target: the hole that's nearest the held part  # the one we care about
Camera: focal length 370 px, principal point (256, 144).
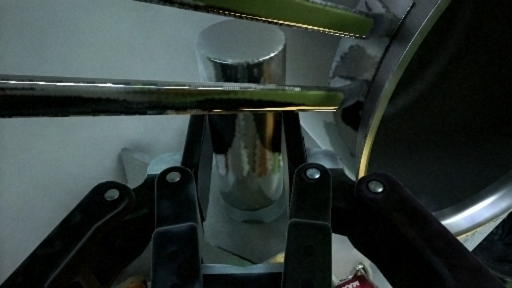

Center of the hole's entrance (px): (254, 198)
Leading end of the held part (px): (250, 185)
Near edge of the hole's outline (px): (253, 224)
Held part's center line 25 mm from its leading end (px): (248, 150)
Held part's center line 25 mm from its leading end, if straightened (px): (252, 146)
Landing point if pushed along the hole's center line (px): (250, 192)

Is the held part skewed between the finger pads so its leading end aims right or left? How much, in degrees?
0.1° right

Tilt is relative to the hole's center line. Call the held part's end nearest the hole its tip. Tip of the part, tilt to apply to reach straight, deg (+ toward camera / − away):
7.1°

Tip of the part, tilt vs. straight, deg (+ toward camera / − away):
-7.1°

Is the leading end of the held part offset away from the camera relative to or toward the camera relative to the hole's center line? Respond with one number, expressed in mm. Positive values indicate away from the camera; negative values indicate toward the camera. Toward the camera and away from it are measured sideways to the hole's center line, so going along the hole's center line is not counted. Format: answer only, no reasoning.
4

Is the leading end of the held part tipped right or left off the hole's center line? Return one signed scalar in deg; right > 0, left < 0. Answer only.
3.8

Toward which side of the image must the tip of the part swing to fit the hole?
Left

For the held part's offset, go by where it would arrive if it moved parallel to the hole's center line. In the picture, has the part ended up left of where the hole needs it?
Yes

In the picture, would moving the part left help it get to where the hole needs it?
No
